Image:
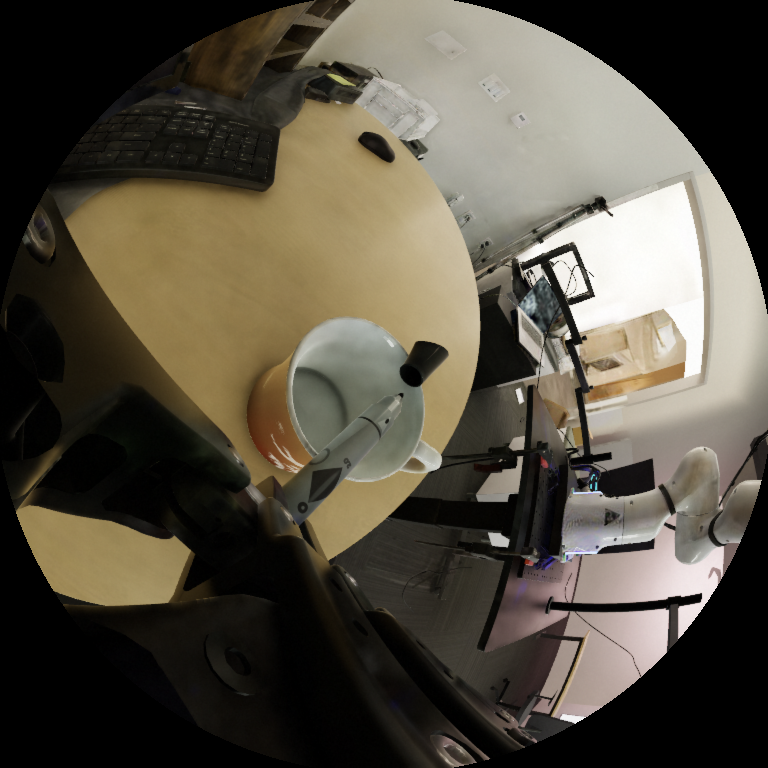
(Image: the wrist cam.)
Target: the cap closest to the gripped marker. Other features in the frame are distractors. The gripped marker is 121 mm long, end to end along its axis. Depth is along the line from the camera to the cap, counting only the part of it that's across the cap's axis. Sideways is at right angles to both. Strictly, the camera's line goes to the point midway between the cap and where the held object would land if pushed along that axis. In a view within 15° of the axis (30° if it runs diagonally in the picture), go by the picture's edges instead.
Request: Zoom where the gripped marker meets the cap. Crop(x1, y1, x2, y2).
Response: crop(360, 360, 460, 460)
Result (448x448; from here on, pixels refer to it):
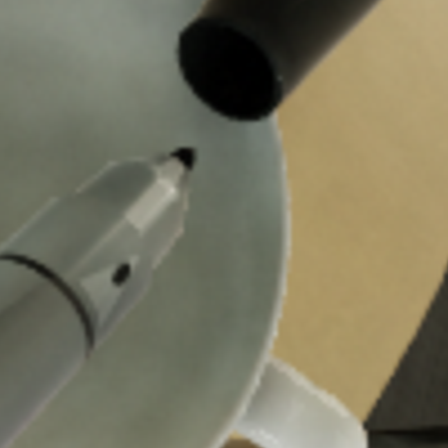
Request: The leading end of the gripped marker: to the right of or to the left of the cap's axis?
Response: Right
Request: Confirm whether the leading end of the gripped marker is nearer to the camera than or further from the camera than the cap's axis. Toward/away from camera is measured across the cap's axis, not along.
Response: Further
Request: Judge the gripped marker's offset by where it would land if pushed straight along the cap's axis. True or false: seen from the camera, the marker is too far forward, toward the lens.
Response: False
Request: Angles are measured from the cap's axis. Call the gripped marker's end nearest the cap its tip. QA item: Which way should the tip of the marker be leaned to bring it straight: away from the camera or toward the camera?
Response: The tip should be leaned 6° toward the camera.
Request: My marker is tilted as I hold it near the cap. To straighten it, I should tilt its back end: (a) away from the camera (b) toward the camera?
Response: a
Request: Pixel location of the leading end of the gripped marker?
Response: (195, 147)
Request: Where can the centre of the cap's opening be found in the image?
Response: (228, 71)
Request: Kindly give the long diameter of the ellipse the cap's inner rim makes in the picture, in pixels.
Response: 106
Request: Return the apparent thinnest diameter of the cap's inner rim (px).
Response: 74
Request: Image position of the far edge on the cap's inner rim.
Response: (203, 97)
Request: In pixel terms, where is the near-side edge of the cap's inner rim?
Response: (255, 42)
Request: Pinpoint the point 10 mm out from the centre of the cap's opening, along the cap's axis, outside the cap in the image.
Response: (189, 110)
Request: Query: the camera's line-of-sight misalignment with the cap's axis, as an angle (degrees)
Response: 44
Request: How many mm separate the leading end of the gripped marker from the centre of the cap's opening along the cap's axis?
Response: 10.6 mm
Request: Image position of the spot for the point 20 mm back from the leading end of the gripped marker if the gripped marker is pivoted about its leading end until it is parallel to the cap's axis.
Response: (106, 239)
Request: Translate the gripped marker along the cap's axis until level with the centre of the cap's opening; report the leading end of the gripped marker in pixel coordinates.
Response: (236, 104)
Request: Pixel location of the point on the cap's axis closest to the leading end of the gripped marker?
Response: (186, 112)
